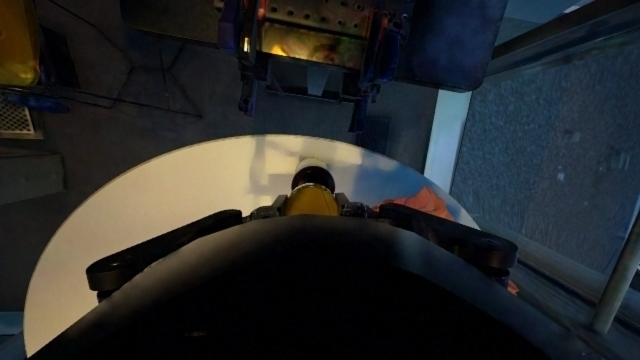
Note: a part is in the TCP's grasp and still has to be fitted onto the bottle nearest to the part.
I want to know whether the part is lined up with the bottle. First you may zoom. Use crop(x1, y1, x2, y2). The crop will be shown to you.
crop(260, 130, 360, 230)
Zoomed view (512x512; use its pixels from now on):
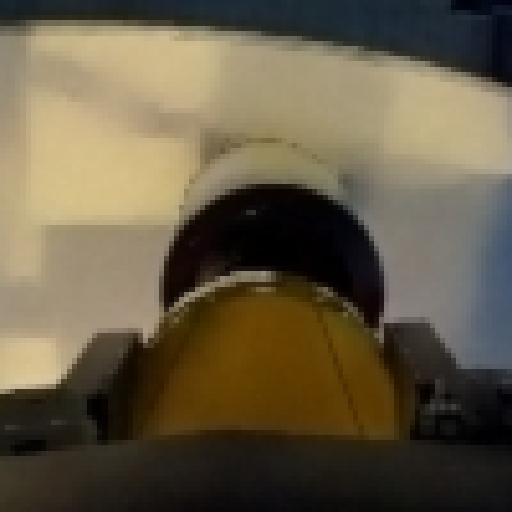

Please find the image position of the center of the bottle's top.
(277, 333)

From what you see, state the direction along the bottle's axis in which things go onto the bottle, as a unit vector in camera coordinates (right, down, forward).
[-0.06, -0.24, 0.97]

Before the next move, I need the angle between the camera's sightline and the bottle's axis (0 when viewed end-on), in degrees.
18°

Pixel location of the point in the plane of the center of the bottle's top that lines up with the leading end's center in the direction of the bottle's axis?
(258, 324)

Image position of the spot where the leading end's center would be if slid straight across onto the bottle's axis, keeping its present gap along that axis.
(285, 405)

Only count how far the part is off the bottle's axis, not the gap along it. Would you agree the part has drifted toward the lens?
Yes

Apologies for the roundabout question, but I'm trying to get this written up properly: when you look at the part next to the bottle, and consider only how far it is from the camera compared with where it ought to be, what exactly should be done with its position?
Move it farther from the camera

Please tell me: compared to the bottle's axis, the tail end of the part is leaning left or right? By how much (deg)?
0°
